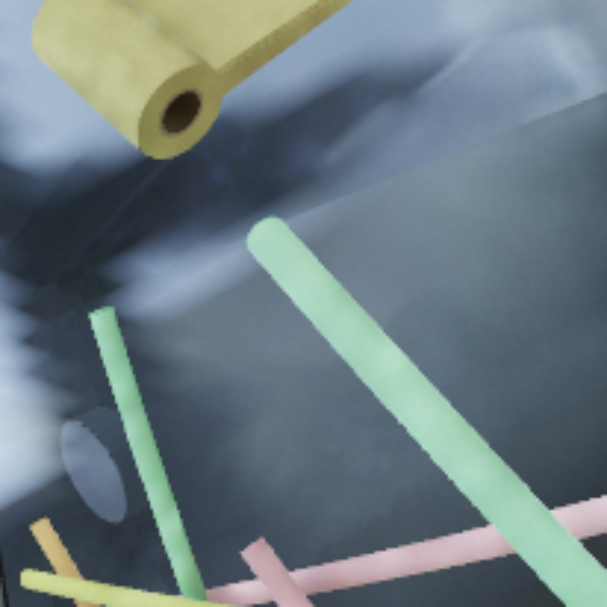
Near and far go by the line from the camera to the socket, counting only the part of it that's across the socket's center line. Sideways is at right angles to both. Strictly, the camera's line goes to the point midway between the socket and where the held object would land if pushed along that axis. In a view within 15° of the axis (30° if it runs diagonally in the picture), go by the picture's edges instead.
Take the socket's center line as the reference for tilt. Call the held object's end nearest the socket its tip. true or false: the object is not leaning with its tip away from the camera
false
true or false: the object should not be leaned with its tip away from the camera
true
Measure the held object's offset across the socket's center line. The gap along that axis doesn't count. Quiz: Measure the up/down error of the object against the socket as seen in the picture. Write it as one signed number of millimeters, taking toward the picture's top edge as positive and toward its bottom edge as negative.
-5.3 mm
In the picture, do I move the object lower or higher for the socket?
Move it higher in the picture.
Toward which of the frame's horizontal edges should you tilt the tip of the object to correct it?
Toward the bottom edge
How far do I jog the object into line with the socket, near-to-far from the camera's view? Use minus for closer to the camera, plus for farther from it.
-8.7 mm
